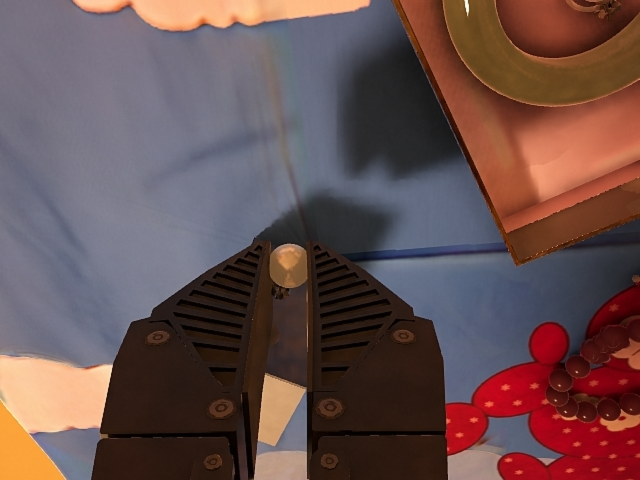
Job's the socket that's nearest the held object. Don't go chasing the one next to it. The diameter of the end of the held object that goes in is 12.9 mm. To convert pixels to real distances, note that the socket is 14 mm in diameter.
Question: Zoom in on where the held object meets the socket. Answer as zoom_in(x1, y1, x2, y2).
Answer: zoom_in(190, 220, 370, 400)
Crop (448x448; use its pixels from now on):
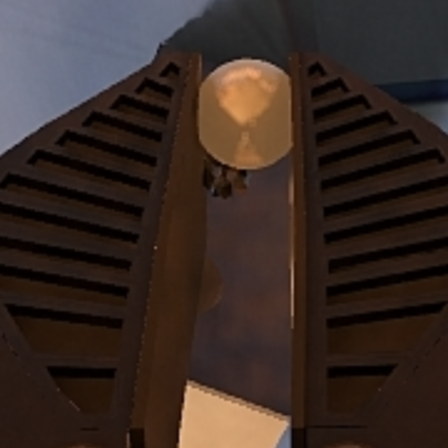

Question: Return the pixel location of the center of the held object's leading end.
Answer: (214, 195)

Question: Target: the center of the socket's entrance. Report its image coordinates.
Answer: (175, 276)

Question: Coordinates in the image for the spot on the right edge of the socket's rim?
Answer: (221, 295)

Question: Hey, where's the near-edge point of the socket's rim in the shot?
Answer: (161, 309)

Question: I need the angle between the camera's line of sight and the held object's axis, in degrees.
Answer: 46°

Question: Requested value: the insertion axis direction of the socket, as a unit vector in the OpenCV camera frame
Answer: [-0.36, 0.77, 0.52]

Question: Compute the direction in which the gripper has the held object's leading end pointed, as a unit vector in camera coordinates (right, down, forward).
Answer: [-0.33, 0.74, 0.59]

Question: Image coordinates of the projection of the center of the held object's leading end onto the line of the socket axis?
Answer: (219, 176)

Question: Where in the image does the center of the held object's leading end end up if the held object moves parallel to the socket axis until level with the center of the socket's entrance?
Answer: (170, 296)

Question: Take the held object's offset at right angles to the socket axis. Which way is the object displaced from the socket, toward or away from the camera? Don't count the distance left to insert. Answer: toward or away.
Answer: toward

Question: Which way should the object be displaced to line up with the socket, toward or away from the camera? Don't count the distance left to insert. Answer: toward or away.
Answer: away

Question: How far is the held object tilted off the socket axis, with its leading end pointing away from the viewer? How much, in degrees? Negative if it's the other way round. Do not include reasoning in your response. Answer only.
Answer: 5

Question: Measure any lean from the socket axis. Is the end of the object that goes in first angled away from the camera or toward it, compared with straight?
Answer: away
